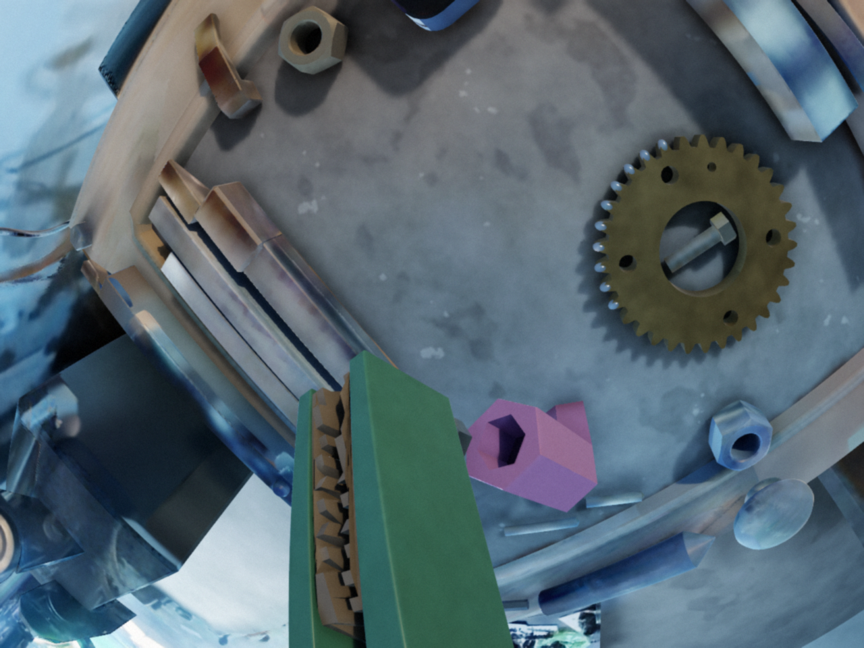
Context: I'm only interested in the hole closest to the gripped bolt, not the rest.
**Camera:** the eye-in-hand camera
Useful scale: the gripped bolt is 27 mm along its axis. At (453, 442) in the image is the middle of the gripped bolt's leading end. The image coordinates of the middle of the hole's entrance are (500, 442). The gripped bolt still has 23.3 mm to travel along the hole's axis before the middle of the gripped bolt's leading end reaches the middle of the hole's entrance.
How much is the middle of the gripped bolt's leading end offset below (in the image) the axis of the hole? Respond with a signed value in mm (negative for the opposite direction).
5.6

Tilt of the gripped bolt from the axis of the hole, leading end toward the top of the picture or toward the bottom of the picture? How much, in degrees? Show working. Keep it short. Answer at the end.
Leading end at (453, 442)
10 mm back along its center line: (425, 430)
If it were straight, that would be at (425, 429)
The difference has a component of 0.5 px toward the bottom of the picture
At about 4.43 px/mm, that's 0.5 / 4.43 = 0.1 mm
Its tail end leans asin(0.1 / 10) = 1° that way, so its leading end points toward the top of the picture
Answer: up, 1 deg

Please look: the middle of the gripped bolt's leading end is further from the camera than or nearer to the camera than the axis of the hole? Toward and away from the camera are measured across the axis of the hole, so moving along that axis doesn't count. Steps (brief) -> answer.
Leading end at (453, 442), hole at (500, 442)
Gap along the axis ≈ 23.3 mm
Pushed straight in, it lands at (506, 466)
Its miss has a component of 16.5 px nearer to the camera
Scale that way ≈ 2.79 px/mm
Offset = 16.5 / 2.79 = 5.9 mm
Answer: nearer

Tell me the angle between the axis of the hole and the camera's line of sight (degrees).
39 deg

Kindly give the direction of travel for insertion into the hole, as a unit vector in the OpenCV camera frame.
[0.66, 0.47, 0.58]
